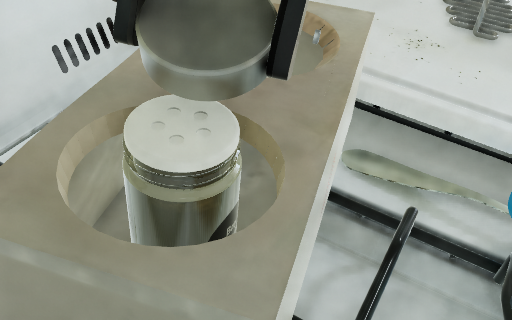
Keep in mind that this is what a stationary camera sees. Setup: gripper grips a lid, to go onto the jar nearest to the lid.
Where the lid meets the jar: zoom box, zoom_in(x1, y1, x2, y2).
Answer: zoom_in(60, 0, 340, 280)
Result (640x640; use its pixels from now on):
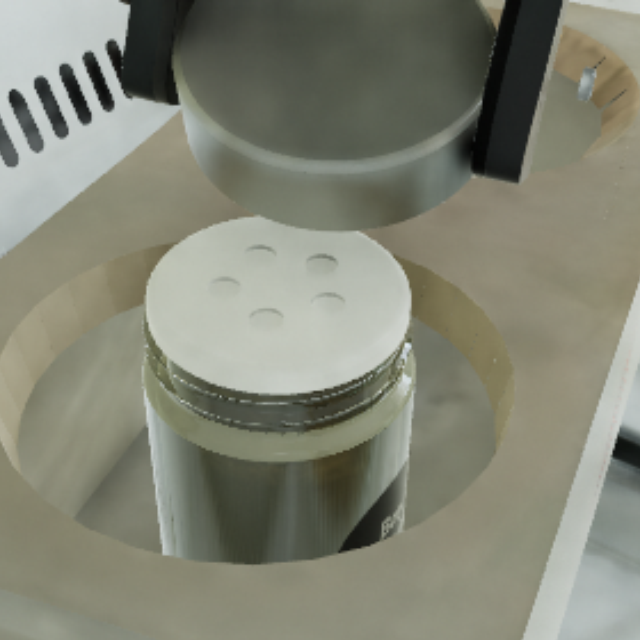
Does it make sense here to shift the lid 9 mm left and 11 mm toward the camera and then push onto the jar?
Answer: Not yet. Tilt the lid's tail end 4° right and 16° away from the camera, pivoting on its lower end. Then make that move, and guide it straight on.
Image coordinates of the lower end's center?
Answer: [342, 114]
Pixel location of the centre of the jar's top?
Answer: [279, 284]
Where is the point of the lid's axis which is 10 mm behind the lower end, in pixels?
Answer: [338, 62]
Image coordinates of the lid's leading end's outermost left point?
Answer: [186, 117]
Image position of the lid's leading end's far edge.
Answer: [337, 10]
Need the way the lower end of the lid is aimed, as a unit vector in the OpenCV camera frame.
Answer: [-0.03, 0.54, 0.84]
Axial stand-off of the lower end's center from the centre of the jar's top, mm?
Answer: 23 mm
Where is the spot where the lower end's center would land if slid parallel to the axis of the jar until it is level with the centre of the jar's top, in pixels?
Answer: [338, 242]
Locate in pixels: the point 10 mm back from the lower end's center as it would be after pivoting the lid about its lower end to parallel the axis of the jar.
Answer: [343, 50]
